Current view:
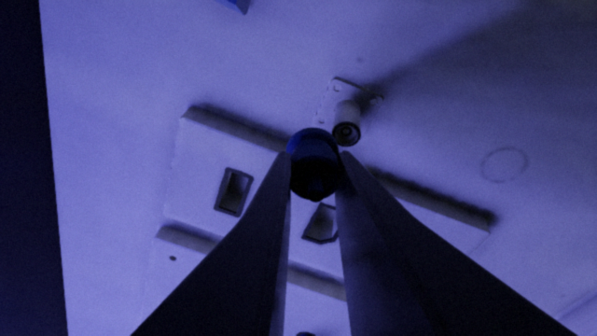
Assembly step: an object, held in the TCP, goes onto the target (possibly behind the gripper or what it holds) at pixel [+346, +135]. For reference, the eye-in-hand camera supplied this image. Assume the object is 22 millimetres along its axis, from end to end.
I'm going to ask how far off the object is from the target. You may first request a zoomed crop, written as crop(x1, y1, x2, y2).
crop(250, 80, 410, 240)
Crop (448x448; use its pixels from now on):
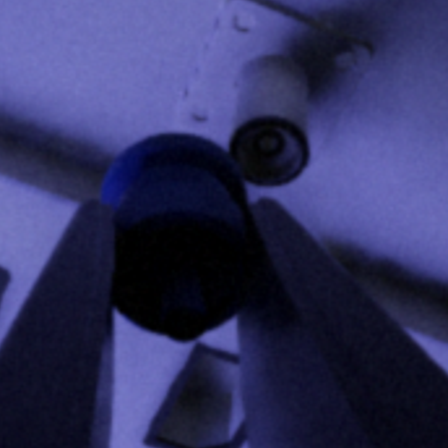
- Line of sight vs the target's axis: 30.4°
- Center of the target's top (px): (268, 154)
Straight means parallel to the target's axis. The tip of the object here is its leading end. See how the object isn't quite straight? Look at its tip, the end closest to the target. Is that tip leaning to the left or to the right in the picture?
Left
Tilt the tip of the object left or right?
Right
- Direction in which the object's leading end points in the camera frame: [-0.03, -0.54, 0.84]
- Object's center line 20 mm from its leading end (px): (187, 315)
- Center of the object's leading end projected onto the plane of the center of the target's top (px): (179, 164)
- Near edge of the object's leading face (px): (178, 129)
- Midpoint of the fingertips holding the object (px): (169, 225)
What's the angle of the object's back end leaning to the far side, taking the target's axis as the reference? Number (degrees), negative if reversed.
-3.5
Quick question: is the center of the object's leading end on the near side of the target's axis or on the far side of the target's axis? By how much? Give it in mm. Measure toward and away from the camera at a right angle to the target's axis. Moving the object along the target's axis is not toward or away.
Far side, 2.3 mm
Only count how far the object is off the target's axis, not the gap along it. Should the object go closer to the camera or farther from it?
Closer
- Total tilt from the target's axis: 9.6°
